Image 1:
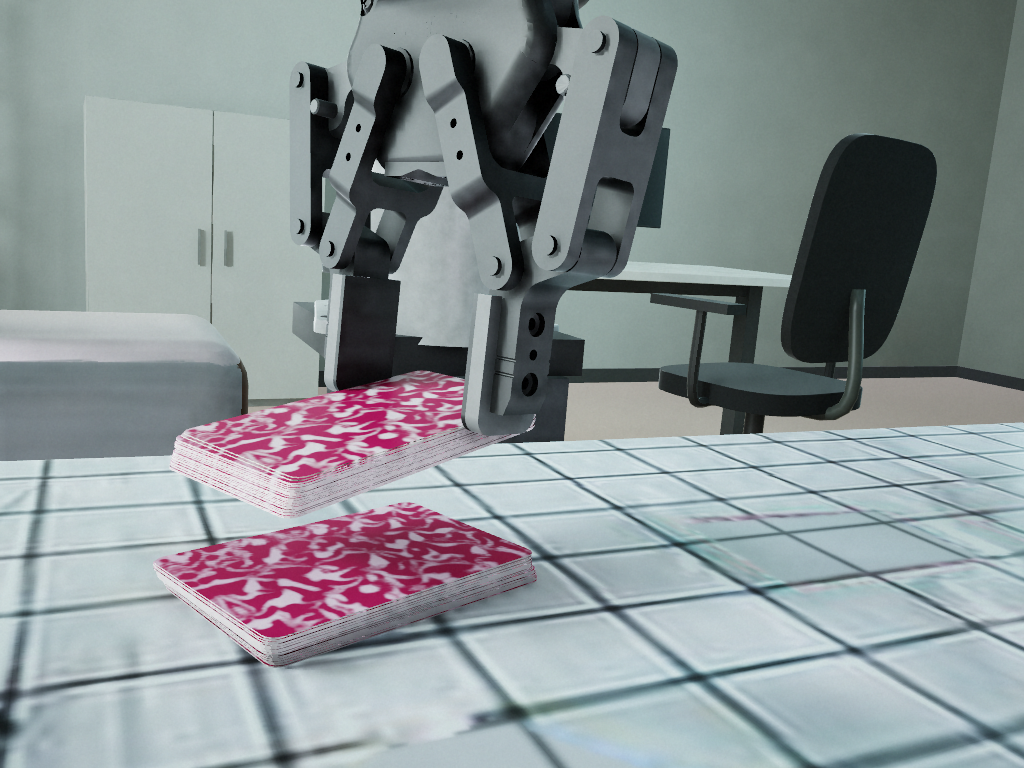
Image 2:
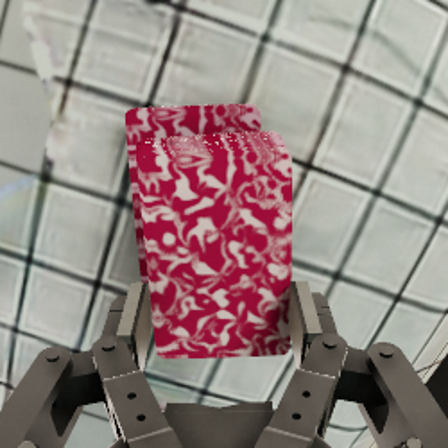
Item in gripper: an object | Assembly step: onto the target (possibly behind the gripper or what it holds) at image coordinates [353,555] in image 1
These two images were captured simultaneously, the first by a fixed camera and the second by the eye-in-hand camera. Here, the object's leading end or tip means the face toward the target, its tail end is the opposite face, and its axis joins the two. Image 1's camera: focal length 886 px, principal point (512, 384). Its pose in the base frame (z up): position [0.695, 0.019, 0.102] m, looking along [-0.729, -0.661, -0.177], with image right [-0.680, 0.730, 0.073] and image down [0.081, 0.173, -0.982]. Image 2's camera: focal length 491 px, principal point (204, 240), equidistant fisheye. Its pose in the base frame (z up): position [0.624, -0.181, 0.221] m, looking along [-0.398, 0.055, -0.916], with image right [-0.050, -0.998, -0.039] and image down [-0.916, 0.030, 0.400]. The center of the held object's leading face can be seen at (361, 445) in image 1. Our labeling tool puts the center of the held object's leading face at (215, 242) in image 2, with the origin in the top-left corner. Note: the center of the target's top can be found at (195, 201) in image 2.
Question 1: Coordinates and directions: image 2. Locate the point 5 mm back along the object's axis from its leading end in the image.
(215, 246)
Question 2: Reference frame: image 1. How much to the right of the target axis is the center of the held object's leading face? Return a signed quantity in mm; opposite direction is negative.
0.8
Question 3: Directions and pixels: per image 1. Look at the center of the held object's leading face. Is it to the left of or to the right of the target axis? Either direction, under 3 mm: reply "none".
none
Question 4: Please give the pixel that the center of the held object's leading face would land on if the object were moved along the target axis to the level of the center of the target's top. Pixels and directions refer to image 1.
(357, 539)
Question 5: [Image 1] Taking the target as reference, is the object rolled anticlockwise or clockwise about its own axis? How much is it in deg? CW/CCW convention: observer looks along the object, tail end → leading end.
anticlockwise, 1 deg
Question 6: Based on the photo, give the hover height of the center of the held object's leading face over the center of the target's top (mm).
27.9 mm
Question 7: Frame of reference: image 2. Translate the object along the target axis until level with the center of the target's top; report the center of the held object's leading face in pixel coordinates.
(216, 218)
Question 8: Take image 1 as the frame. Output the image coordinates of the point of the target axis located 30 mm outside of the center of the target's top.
(358, 449)
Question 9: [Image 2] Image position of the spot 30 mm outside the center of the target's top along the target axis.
(191, 226)
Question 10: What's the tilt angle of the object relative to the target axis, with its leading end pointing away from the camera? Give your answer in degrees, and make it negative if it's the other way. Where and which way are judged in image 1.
4
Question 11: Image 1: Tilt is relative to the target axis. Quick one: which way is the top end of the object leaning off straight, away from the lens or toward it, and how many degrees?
Toward the lens, 4°
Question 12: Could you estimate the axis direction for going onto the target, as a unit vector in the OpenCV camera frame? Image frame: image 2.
[0.04, -0.40, 0.92]
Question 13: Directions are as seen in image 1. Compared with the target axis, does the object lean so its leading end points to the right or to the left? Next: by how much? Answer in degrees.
right, 6 deg
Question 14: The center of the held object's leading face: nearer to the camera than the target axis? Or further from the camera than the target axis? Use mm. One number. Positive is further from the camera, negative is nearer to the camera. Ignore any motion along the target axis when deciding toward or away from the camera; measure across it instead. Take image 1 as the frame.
12.5
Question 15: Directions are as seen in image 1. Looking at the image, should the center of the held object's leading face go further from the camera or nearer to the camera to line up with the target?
nearer
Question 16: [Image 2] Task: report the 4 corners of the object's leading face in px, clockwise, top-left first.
(135, 139), (282, 130), (286, 334), (155, 341)
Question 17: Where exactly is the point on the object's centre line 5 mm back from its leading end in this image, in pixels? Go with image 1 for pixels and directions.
(360, 428)
